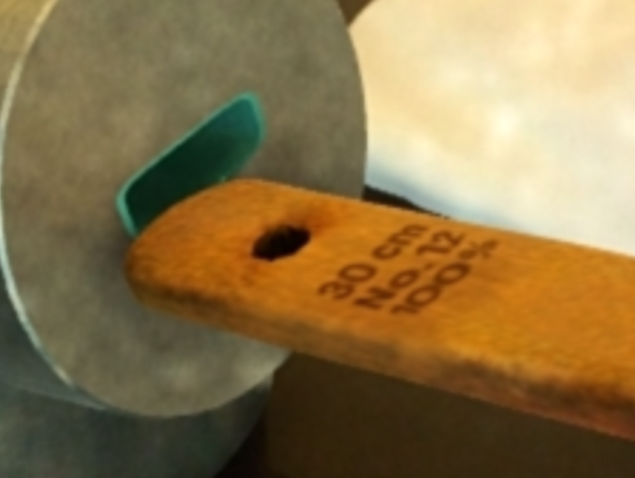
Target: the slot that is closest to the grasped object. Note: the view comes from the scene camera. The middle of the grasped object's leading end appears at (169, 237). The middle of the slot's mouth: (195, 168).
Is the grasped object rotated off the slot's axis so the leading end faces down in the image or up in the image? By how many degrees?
Up, 2°

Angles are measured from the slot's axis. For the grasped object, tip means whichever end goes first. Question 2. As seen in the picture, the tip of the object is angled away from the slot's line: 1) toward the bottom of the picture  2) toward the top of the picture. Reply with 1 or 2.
2

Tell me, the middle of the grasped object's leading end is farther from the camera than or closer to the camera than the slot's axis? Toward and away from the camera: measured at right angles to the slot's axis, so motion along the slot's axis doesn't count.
Closer
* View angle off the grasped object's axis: 44°
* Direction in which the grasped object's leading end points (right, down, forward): [-0.66, -0.21, 0.72]
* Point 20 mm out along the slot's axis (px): (315, 187)
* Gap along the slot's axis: 2.1 mm
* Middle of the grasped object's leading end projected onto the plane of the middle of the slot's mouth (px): (157, 235)
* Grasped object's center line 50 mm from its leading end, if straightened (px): (495, 297)
